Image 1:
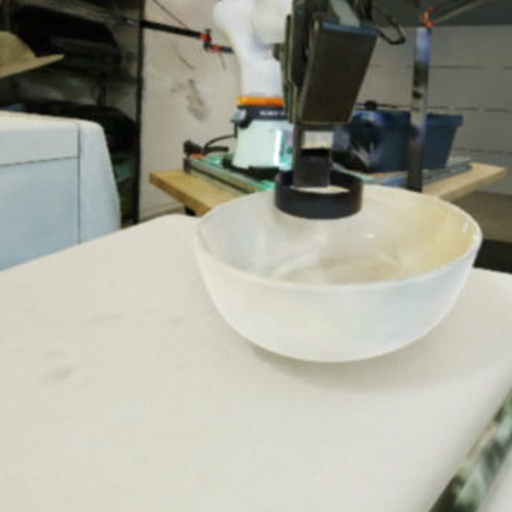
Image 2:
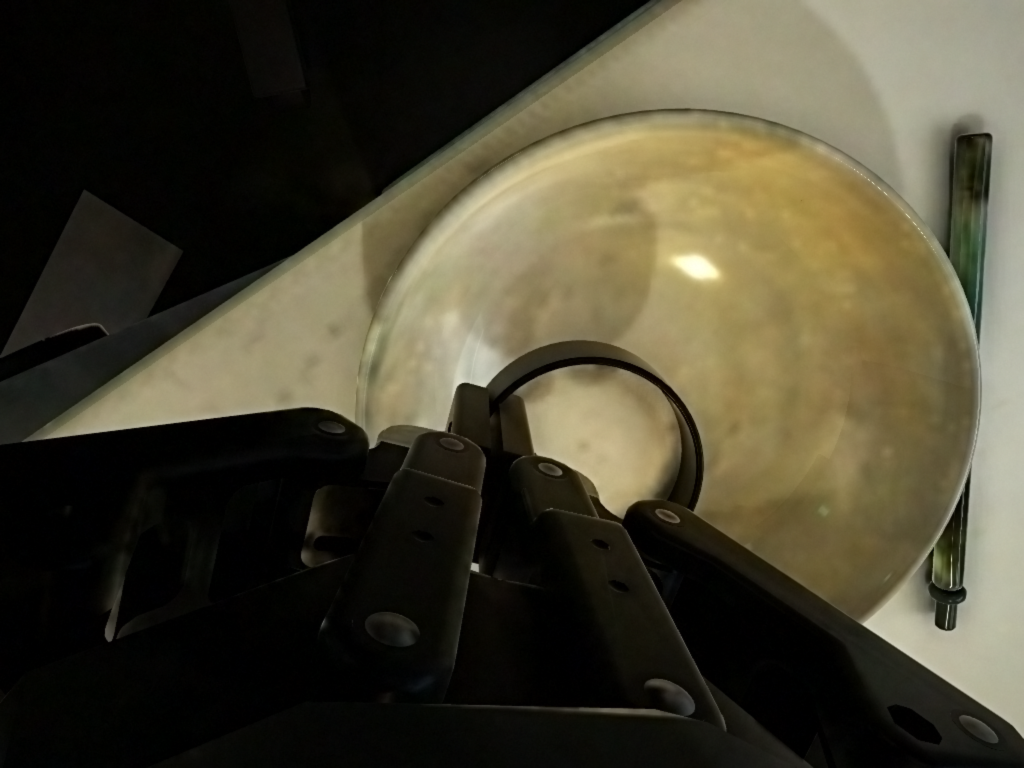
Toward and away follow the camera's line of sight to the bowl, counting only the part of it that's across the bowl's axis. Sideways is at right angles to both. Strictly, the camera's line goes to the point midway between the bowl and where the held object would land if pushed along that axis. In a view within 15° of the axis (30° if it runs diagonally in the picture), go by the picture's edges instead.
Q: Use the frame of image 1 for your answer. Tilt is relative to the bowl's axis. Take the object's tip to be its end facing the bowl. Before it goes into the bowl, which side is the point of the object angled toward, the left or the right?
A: It's angled toward the left.
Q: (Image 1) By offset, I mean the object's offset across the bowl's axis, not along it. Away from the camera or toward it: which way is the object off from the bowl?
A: away
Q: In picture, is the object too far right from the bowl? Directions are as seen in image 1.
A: No
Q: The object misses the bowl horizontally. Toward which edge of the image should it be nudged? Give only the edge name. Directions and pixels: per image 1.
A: right
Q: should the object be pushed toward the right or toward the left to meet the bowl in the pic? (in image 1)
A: toward the right
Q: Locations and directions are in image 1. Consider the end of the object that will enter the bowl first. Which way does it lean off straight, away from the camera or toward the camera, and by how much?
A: Away from the camera, 3°
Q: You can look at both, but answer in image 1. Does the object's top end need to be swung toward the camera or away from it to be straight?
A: The top end needs to be swung away from the camera.
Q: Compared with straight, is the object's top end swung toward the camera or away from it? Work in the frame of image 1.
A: The top end is swung toward the camera.
